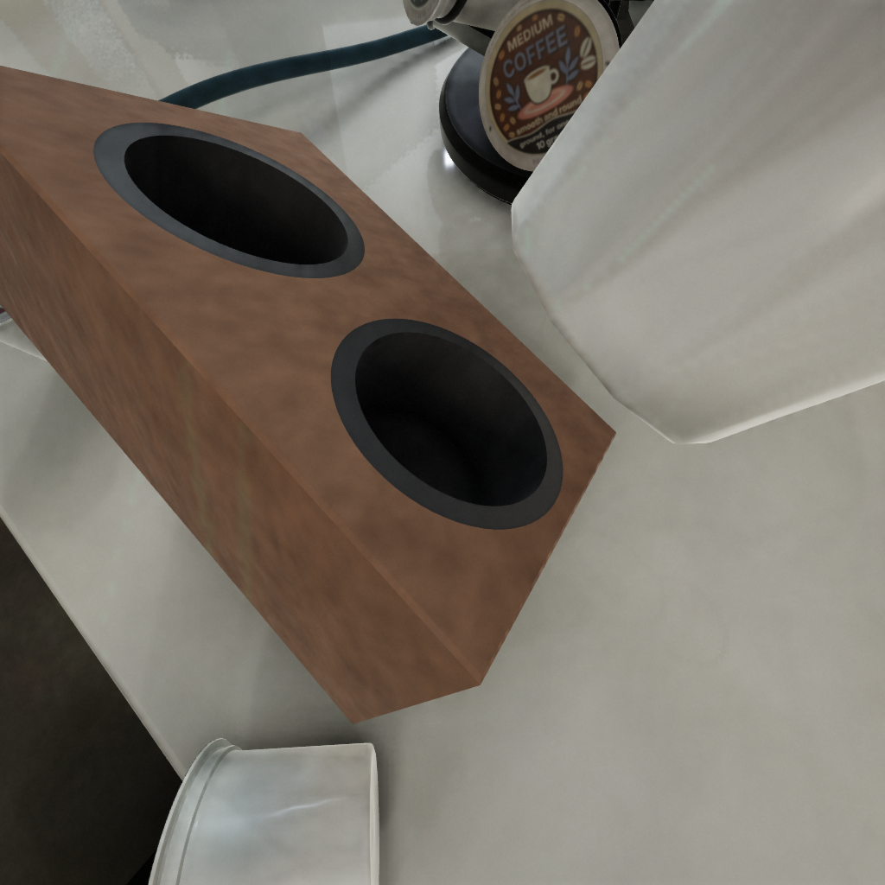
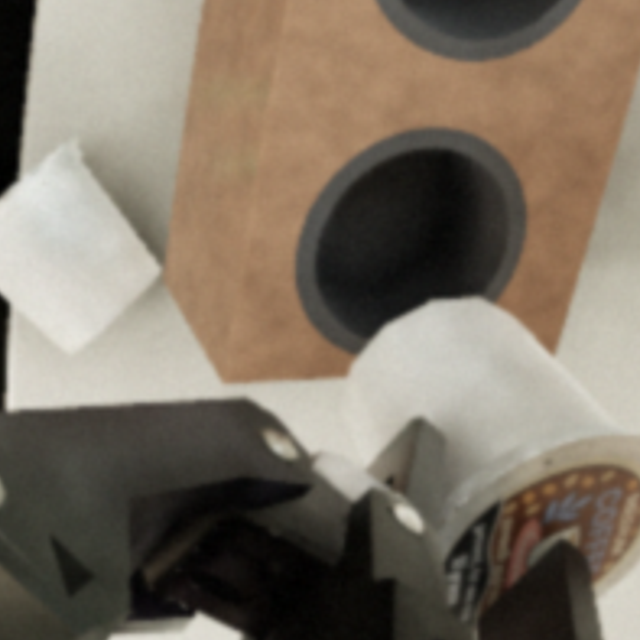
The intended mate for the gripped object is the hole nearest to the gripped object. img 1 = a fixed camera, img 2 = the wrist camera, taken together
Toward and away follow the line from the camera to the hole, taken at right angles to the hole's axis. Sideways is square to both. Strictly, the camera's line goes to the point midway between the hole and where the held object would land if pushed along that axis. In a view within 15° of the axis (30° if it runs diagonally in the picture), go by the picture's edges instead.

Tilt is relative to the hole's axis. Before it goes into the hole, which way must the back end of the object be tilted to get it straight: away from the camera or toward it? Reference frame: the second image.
The back end must be tilted 6° toward the camera.
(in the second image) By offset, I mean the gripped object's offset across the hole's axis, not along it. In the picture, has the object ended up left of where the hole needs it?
Yes
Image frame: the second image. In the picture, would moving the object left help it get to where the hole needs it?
No
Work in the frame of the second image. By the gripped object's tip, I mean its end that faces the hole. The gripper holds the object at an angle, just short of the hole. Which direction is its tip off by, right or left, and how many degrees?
Right, 6 degrees
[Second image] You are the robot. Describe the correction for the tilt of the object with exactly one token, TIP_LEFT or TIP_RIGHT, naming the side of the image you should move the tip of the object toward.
TIP_LEFT
